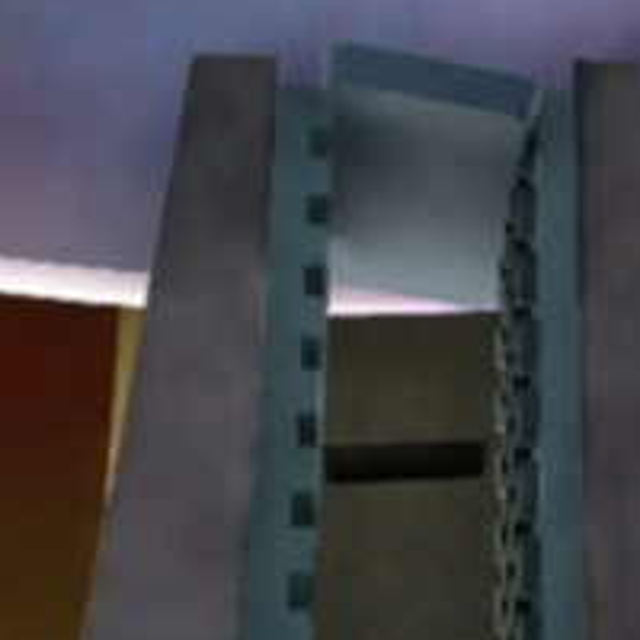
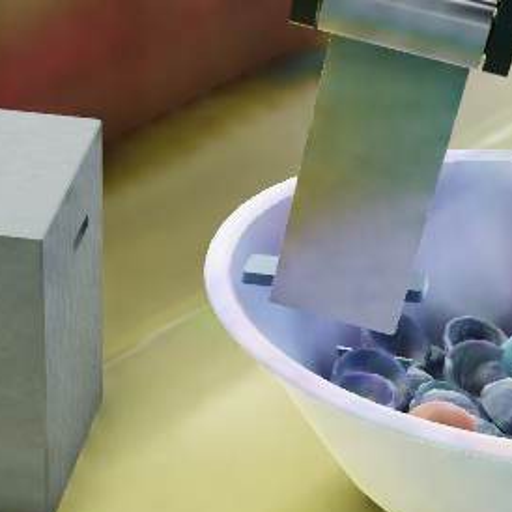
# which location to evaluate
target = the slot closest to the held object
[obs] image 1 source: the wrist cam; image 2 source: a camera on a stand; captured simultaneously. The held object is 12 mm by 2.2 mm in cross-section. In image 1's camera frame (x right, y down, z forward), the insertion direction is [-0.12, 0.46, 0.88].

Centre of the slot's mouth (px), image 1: (405, 461)
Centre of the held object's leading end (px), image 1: (409, 282)
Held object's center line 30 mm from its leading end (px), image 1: (427, 108)
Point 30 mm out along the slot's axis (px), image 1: (408, 338)
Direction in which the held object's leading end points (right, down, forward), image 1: [-0.14, 0.45, 0.88]
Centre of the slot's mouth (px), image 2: (80, 234)
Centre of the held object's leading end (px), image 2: (244, 267)
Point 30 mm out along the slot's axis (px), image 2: (235, 251)
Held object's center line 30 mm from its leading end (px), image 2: (403, 285)
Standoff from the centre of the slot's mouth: 31.9 mm
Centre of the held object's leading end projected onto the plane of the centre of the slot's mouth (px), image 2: (80, 249)
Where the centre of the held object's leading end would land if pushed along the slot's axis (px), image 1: (406, 421)
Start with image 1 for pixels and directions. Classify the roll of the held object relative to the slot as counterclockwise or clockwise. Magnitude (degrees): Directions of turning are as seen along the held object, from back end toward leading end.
Clockwise, 13°
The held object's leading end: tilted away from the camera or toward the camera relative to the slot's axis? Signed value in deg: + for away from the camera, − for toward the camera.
+1
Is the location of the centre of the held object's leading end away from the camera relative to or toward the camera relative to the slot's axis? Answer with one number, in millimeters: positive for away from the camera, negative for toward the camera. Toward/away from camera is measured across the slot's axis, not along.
+3.2
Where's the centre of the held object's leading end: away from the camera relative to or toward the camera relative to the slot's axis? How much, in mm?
Away, 3.2 mm
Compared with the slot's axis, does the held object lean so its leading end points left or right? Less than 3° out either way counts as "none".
none
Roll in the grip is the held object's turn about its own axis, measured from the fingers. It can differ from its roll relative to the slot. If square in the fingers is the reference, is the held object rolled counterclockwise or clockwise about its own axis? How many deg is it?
Clockwise, 10°
